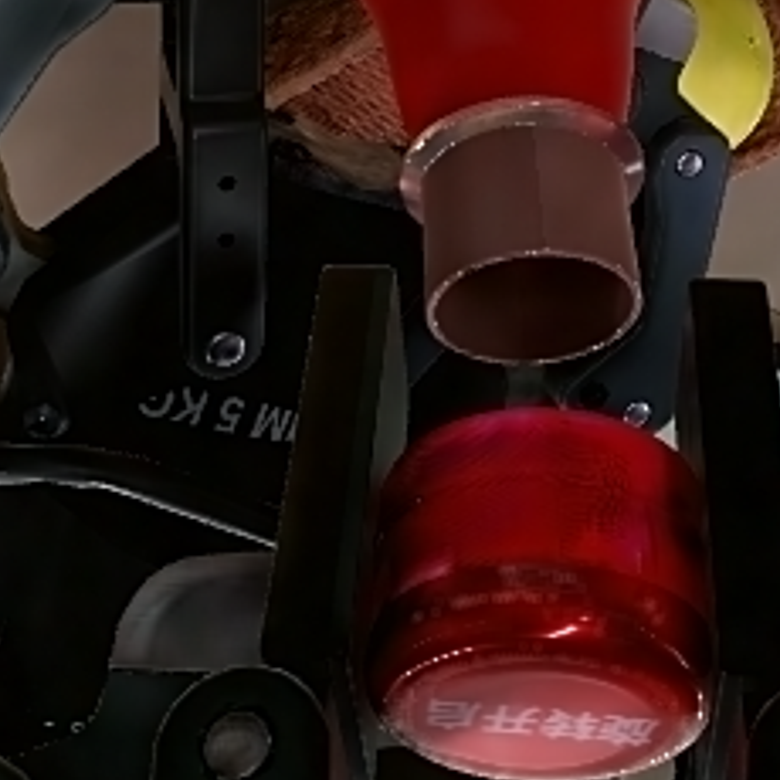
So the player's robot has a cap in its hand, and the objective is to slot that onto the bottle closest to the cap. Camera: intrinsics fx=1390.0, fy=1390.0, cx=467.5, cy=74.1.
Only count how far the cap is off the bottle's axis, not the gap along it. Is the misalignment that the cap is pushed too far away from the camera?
No
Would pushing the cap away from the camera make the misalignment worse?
No
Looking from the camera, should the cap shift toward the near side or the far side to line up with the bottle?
Far side
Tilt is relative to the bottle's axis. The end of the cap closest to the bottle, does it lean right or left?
It leans right.
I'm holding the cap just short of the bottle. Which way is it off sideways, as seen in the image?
Left.
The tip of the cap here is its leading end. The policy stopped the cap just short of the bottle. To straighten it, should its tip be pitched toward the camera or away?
Its tip should be pitched toward the camera.
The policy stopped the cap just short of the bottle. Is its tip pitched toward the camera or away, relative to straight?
Its tip is pitched away from the camera.
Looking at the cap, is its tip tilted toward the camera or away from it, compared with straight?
away
